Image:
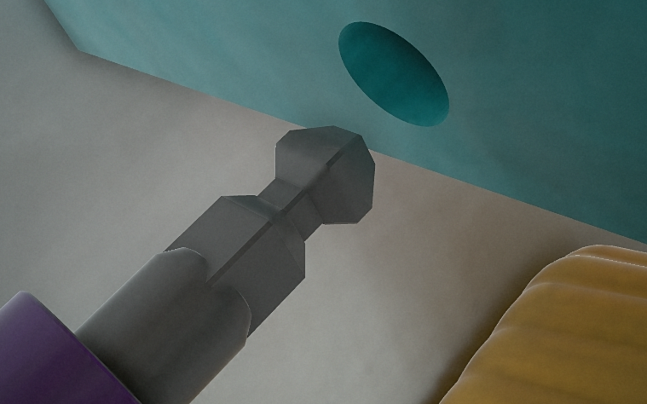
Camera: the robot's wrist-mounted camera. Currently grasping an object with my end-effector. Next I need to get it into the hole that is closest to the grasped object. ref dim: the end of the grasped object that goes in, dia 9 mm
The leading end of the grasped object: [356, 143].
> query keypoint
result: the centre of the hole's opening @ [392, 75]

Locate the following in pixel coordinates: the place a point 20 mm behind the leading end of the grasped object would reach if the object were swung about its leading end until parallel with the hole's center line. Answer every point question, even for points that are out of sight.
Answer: [176, 338]

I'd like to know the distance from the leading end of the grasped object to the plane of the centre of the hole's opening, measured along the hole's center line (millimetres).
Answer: 6.3 mm

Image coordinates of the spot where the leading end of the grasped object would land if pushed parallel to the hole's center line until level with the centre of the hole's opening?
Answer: [405, 90]

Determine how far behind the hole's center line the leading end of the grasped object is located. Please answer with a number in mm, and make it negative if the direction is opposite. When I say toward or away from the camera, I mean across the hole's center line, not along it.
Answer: 0.3

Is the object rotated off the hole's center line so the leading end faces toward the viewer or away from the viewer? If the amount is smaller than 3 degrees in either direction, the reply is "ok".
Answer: ok

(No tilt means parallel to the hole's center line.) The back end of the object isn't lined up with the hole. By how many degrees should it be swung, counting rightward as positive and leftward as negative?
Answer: +2°

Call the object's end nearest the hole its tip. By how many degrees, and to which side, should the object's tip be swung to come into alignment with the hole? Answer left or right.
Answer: 2 degrees, left

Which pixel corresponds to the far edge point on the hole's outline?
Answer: [370, 99]
